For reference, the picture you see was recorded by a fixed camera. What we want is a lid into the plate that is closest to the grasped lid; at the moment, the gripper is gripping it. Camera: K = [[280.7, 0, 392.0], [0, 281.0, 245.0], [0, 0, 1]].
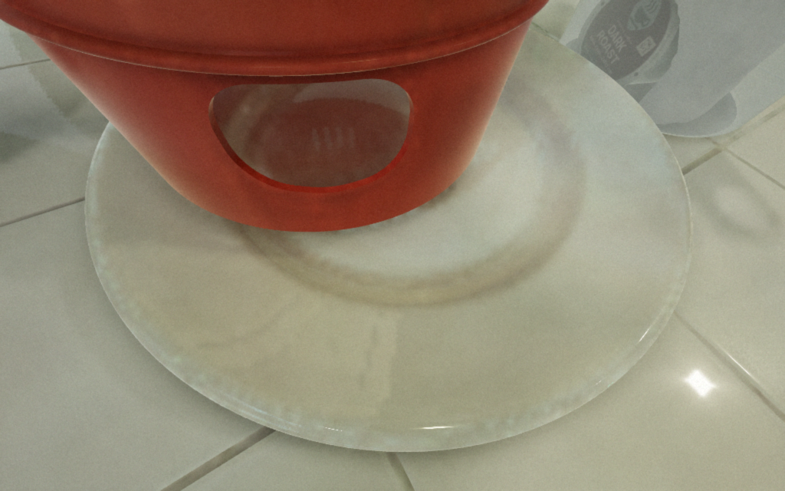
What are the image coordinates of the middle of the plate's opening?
[401, 119]
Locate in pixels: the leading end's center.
[324, 96]
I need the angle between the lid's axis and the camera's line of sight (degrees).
57°
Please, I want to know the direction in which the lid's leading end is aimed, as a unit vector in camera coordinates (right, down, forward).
[-0.06, 0.49, 0.87]
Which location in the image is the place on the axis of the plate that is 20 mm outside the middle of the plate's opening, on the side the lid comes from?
[407, 65]
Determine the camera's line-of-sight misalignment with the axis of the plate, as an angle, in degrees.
53°
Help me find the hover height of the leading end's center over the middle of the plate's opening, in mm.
5.3 mm
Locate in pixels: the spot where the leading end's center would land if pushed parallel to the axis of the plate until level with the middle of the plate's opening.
[327, 109]
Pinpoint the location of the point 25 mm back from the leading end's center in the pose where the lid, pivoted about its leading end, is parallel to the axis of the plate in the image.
[312, 16]
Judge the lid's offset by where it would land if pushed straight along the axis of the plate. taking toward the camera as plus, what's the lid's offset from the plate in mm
-5.4 mm
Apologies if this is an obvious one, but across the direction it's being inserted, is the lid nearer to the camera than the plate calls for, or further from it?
further
